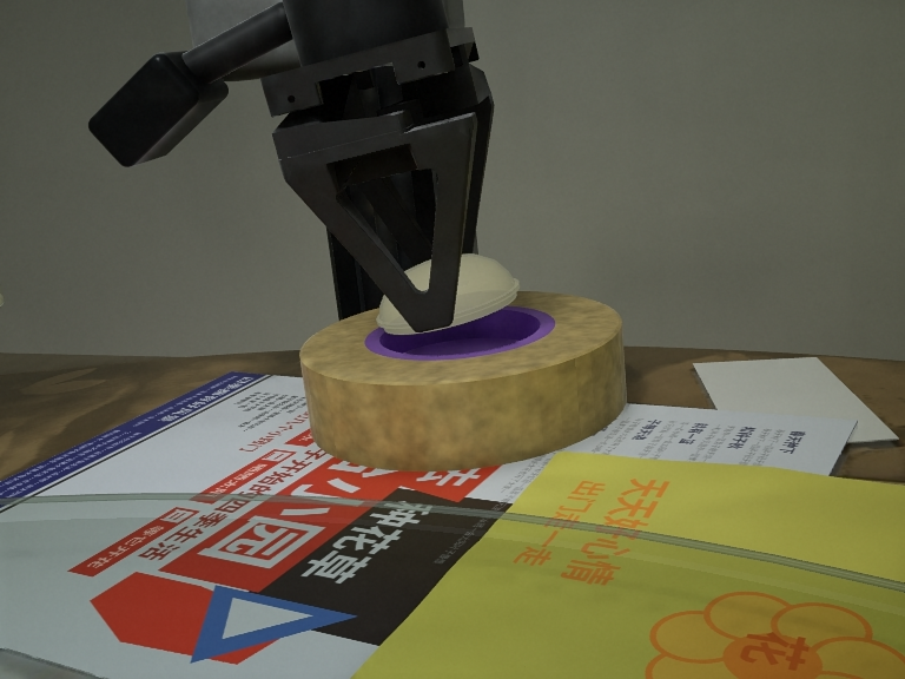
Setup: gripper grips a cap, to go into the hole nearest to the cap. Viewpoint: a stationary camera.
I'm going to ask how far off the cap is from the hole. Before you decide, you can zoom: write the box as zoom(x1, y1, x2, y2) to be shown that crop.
zoom(320, 110, 680, 470)
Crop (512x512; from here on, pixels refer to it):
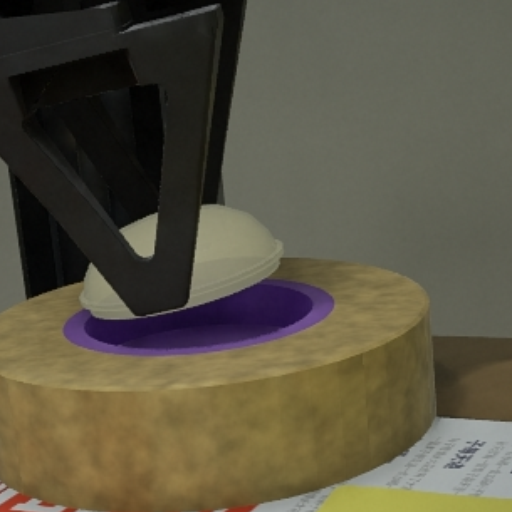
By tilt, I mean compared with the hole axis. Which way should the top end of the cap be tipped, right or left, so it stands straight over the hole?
It should be tipped right.
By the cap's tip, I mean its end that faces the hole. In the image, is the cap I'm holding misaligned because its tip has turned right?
Yes
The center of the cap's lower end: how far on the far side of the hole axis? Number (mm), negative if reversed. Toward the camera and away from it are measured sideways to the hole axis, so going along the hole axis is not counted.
3.9
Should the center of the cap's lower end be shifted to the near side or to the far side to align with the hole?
near side
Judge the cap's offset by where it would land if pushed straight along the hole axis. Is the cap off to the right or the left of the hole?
It's off to the left.
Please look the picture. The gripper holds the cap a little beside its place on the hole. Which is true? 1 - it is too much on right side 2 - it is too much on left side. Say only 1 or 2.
2
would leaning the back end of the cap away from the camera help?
no
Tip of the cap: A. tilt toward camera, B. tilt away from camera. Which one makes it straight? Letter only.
B
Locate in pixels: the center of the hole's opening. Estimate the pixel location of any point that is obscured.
(198, 313)
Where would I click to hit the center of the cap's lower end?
(184, 285)
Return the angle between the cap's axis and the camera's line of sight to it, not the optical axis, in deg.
78
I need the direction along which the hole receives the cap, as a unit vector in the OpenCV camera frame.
[0.10, 0.96, 0.27]
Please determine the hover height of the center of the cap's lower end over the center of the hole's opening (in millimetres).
7.4
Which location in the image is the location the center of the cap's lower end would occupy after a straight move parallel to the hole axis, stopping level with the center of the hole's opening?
(187, 311)
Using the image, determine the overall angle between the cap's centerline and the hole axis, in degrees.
9
